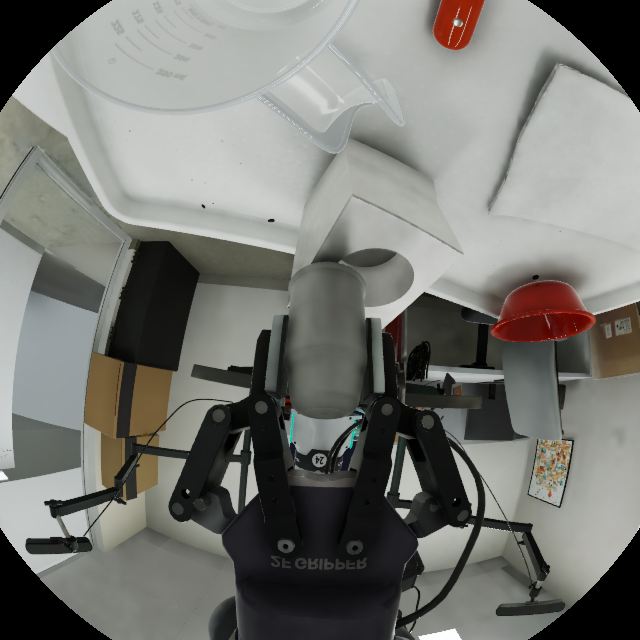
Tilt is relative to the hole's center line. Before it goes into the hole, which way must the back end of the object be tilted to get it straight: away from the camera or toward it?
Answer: The back end must be tilted 2° away from the camera.
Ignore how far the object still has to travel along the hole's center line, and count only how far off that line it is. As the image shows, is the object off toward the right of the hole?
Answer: No
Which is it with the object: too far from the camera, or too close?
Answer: Too far from the camera, 3 mm.
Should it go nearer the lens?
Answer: Yes
